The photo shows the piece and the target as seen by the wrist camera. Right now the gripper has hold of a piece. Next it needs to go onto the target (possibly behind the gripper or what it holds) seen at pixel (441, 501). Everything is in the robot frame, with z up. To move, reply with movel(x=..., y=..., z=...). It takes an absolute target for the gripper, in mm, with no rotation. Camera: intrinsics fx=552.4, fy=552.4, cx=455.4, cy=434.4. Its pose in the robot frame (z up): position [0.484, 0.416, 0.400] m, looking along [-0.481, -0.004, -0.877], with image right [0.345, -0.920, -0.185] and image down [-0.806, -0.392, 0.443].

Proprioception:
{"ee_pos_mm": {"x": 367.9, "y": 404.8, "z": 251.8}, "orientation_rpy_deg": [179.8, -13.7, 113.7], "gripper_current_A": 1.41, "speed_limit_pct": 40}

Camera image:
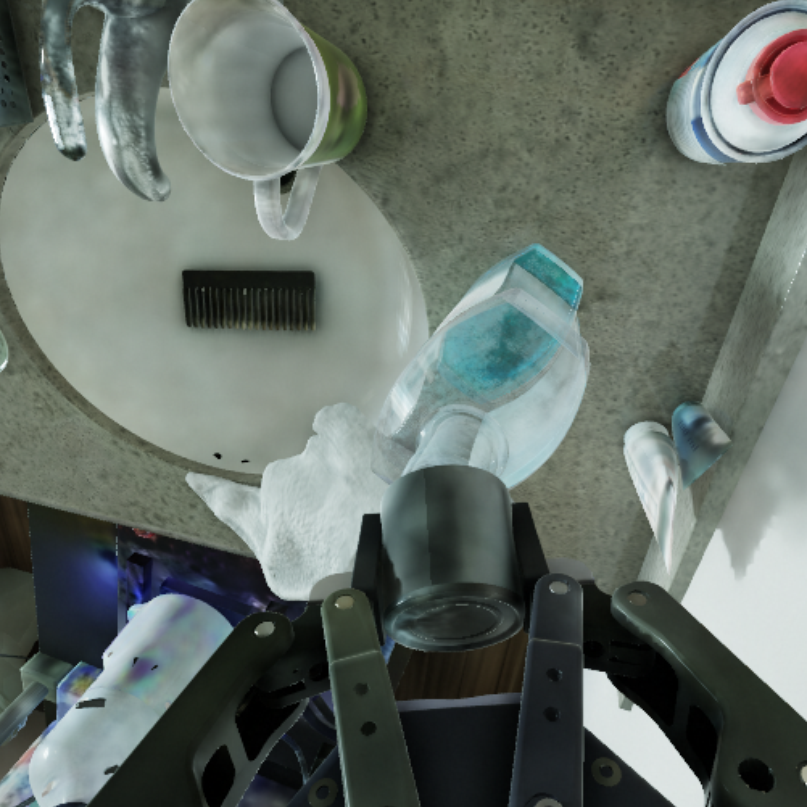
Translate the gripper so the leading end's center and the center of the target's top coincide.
movel(x=351.2, y=405.6, z=228.6)
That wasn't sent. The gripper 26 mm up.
movel(x=367.9, y=404.8, z=277.8)
